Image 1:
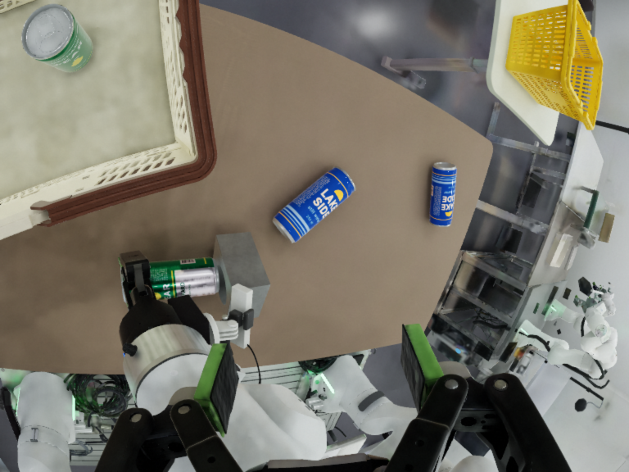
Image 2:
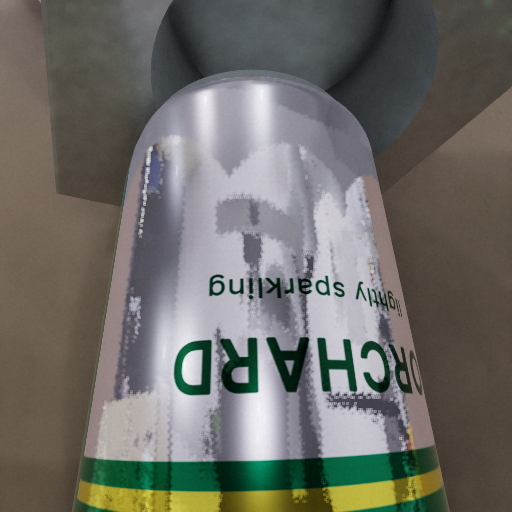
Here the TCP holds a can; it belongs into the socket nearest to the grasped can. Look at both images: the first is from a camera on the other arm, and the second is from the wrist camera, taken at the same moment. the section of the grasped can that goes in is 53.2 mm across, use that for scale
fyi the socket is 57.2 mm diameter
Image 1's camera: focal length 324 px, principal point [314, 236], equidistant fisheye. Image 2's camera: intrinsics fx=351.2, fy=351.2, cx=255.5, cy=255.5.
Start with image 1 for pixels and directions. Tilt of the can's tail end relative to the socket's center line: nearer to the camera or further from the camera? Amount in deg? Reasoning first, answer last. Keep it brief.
If it were straight, the can would be seen about 79° from end-on
It's seen about 81° from end-on
Its tail end leans 81 - 79 = 2° further from the camera, so its leading end points nearer to the camera
Final answer: 2 degrees further

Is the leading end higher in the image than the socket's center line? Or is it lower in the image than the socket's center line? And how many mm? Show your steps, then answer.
Leading end at [216, 275], socket at [221, 284]
Gap along the axis ≈ 3.6 mm
Pushed straight in, it lands at [218, 275]
Its miss has a component of 10.0 px toward the top of the picture
Scale that way ≈ 0.71 px/mm
Offset = 10.0 / 0.71 = 14.1 mm
Final answer: 14.1 mm higher

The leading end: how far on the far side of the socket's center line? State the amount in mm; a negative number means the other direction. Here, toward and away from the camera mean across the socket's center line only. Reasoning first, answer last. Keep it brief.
Image 1: leading end at [216, 275], socket at [221, 284]
Image 2: leading end at [250, 158], socket at [290, 101]
Let g be the gap along the axis, d the offset away from image 1's camera, and s the offset downward in image 1
s ≈ -14.1 mm
In image 1 it looks 4.7 mm out along the axis: 0.98 g + 0.21 d = 4.7
In image 2 it looks 10.7 mm out along the axis: 0.62 g + 0.72 d - 0.29 s = 10.7
Solving: g = 3.5 mm, d = 6.2 mm
Final answer: 6.2

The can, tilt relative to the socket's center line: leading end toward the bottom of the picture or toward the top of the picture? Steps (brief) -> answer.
Leading end at [216, 275]
50 mm back along its center line: [181, 278]
If it were straight, that would be at [181, 279]
The difference has a component of 1.2 px toward the top of the picture
At about 0.72 px/mm, that's 1.2 / 0.72 = 1.7 mm
Its tail end leans asin(1.7 / 50) = 2° that way, so its leading end points toward the bottom of the picture
Final answer: down

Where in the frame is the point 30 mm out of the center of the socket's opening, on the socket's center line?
[200, 287]

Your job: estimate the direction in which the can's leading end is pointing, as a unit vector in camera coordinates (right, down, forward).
[0.89, -0.06, 0.45]

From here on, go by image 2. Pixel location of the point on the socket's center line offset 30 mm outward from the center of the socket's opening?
[304, 219]

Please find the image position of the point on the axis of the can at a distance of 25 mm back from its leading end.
[253, 253]

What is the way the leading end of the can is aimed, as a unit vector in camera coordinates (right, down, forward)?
[-0.03, -0.91, 0.42]

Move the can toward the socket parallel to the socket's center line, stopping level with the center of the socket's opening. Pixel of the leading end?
[250, 147]
